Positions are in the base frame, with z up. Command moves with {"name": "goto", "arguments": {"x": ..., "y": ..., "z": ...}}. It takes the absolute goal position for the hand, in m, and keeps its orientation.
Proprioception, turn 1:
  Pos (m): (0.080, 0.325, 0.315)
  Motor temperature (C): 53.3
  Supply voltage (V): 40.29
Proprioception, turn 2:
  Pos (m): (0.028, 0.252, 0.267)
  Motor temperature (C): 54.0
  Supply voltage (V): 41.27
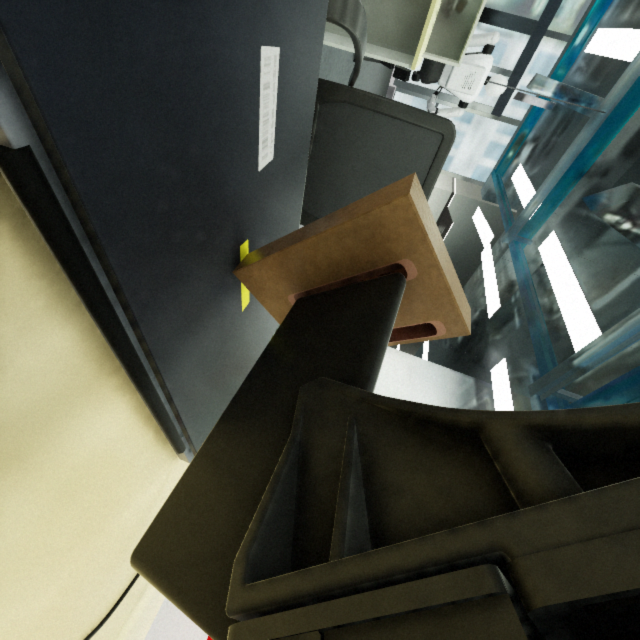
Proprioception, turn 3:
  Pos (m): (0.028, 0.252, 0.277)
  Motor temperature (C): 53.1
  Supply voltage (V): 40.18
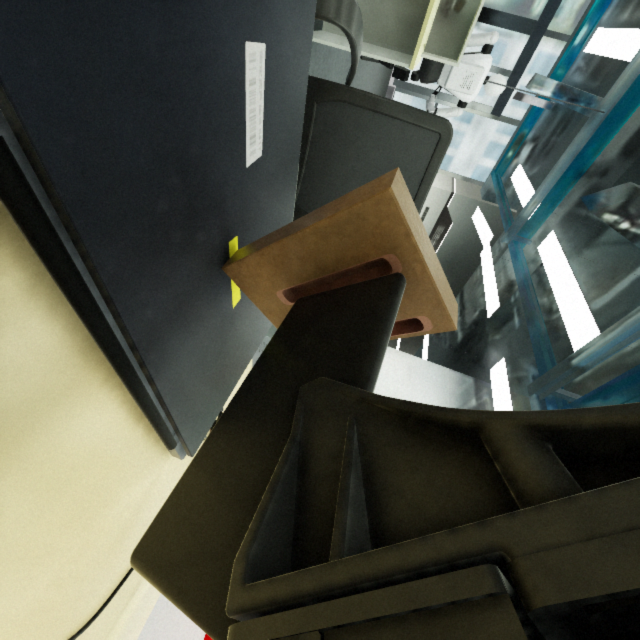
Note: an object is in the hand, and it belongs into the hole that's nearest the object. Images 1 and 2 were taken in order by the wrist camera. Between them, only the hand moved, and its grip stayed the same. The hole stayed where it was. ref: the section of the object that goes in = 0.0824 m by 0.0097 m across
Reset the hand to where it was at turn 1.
{"name": "goto", "arguments": {"x": 0.080, "y": 0.325, "z": 0.315}}
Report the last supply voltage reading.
40.18 V
